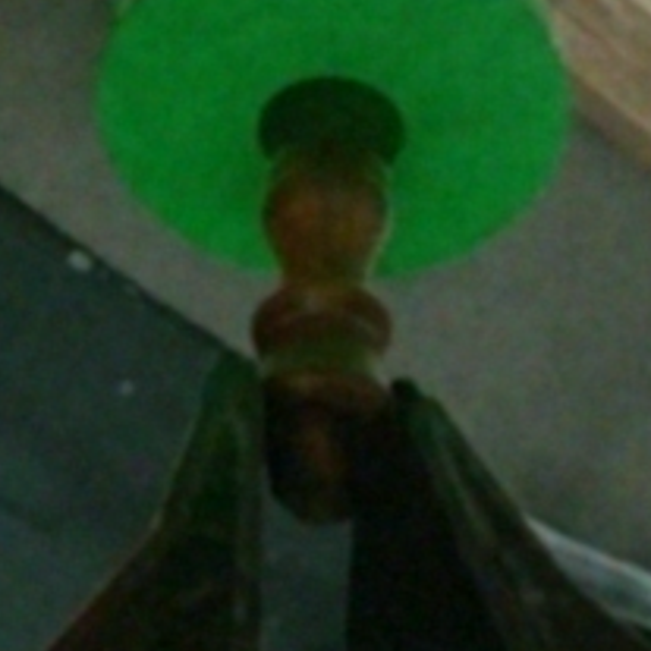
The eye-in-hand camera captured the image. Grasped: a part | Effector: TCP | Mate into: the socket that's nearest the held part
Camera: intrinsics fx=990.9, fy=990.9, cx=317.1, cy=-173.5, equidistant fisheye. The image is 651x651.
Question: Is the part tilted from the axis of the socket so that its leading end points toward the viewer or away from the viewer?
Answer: away
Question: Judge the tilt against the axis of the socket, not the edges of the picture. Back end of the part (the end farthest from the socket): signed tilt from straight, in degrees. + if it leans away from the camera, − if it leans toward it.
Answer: -6°
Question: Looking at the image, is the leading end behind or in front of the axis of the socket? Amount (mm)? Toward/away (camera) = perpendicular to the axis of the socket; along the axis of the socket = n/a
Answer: behind, 5 mm
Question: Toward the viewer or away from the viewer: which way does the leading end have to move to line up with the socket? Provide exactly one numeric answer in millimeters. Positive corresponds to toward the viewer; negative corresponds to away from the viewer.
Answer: 5
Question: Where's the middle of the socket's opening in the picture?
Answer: (330, 133)
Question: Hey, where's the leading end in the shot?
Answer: (327, 184)
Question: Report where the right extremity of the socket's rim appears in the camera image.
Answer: (405, 137)
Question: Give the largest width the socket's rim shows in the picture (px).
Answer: 149 px
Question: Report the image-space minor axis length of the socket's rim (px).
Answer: 110 px
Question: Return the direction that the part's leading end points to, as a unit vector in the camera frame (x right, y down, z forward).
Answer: [0.03, -0.30, 0.95]
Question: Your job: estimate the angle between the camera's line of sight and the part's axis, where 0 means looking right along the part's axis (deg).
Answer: 38 degrees
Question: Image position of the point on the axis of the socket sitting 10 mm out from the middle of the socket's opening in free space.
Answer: (328, 181)
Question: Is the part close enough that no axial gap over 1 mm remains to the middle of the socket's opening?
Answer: no
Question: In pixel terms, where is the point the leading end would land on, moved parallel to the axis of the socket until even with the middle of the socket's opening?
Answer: (328, 160)
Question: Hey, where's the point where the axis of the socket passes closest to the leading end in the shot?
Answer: (329, 157)
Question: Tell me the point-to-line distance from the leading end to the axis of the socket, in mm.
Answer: 5 mm
